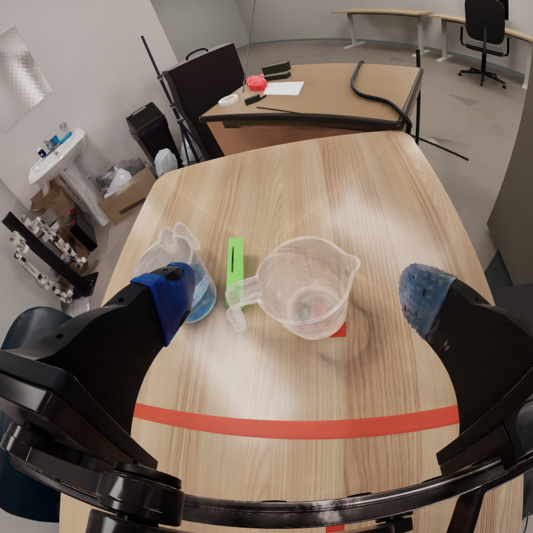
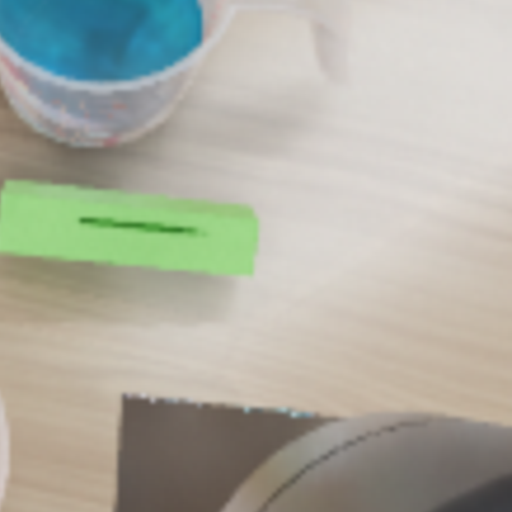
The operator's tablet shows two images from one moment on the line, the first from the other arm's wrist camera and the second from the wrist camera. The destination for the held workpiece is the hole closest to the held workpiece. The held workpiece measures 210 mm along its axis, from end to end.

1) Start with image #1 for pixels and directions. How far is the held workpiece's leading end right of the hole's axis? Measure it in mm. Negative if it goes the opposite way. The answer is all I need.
-5.1
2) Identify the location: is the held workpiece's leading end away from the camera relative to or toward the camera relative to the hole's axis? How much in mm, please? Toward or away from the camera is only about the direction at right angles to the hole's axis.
away, 7.5 mm
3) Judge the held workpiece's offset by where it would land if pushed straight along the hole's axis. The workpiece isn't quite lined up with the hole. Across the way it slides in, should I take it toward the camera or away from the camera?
toward
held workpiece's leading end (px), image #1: (243, 86)
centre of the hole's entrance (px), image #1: (232, 258)
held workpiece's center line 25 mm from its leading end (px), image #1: (246, 59)
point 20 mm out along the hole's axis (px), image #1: (233, 248)
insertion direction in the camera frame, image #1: [-0.14, 0.65, 0.75]
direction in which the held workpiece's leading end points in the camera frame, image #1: [-0.13, 0.63, 0.76]
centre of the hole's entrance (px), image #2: (143, 226)
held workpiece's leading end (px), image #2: (233, 406)
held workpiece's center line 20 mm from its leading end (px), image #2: (243, 440)
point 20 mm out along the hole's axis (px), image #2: (146, 237)
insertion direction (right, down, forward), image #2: [-0.11, -0.06, 0.99]
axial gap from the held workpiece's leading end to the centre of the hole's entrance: 210.6 mm
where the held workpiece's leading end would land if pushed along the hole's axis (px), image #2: (167, 214)
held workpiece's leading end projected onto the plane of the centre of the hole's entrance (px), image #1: (229, 254)
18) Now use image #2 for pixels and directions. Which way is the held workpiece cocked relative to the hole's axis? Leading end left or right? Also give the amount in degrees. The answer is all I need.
right, 1°
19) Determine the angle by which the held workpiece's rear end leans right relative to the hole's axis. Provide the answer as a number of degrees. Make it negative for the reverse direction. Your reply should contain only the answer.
-1
